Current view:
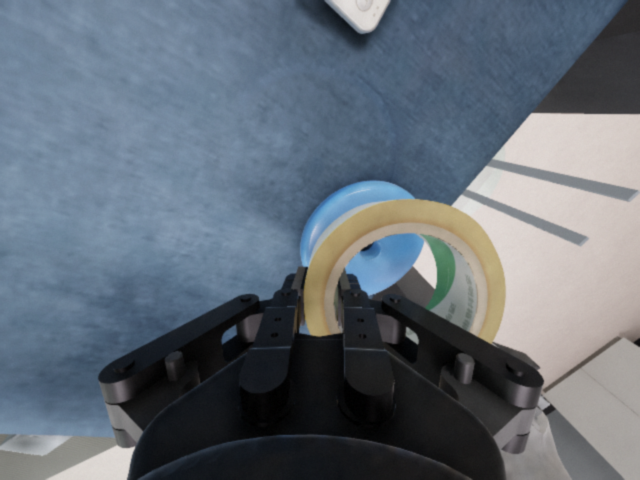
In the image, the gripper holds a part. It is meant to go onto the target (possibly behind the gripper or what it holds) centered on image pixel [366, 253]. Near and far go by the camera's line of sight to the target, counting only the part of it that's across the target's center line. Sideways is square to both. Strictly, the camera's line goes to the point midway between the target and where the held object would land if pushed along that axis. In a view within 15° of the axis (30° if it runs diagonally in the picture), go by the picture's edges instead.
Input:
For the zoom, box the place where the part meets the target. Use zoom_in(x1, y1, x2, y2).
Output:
zoom_in(210, 160, 460, 410)
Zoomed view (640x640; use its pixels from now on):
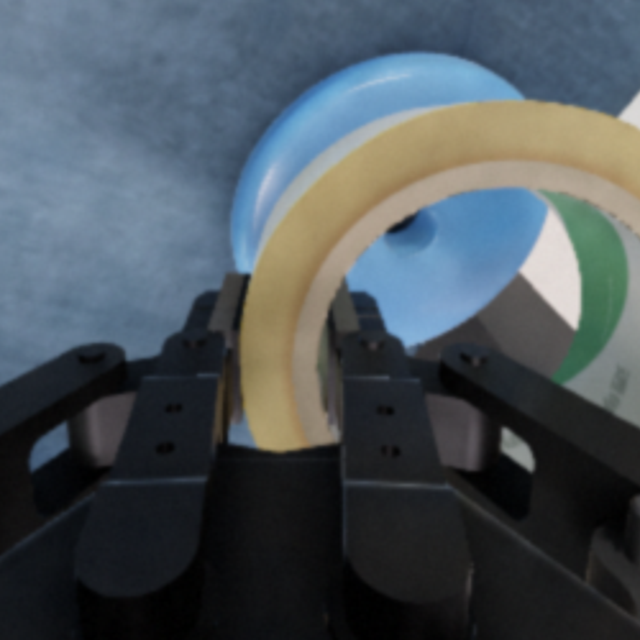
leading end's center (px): [442, 296]
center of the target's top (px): [399, 239]
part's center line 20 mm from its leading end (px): [461, 320]
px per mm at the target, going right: 3.2
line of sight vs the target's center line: 39 degrees
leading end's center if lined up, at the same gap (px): [432, 286]
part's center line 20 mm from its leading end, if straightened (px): [475, 343]
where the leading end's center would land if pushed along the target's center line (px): [408, 248]

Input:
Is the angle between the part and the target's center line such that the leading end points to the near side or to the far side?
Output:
far side

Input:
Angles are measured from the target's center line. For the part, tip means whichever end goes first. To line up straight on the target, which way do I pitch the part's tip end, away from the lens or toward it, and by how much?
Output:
Toward the lens, 24°

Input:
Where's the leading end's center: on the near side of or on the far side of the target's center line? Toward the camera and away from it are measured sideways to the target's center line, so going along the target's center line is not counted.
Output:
far side

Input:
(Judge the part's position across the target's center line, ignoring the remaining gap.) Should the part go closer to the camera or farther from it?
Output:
Closer
